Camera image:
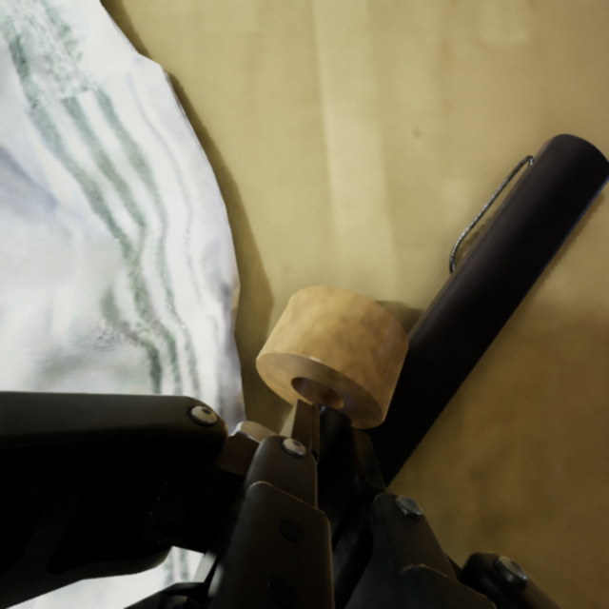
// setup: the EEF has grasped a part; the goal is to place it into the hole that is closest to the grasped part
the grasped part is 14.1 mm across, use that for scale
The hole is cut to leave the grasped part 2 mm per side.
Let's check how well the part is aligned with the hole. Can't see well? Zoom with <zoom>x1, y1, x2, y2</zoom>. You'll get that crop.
<zoom>300, 340, 440, 480</zoom>
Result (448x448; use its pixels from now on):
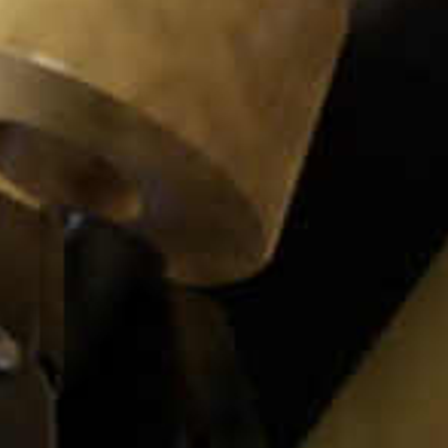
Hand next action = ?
Tilt the part's back end 6.8 degrees nearer to the camera, pivoting on its leading end. Move the part 0.0070 m to the left and 0.0027 m nearer to the camera. Then guide it straight in.
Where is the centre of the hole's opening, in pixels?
(54, 172)
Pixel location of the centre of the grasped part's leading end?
(108, 228)
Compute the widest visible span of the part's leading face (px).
145
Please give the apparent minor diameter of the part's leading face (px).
34
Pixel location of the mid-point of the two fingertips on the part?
(56, 341)
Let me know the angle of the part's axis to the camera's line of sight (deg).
76.8
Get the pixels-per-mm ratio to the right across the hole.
10.2
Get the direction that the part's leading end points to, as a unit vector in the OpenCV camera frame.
[0.41, -0.80, 0.43]
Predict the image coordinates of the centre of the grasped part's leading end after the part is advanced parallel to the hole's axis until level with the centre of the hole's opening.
(115, 211)
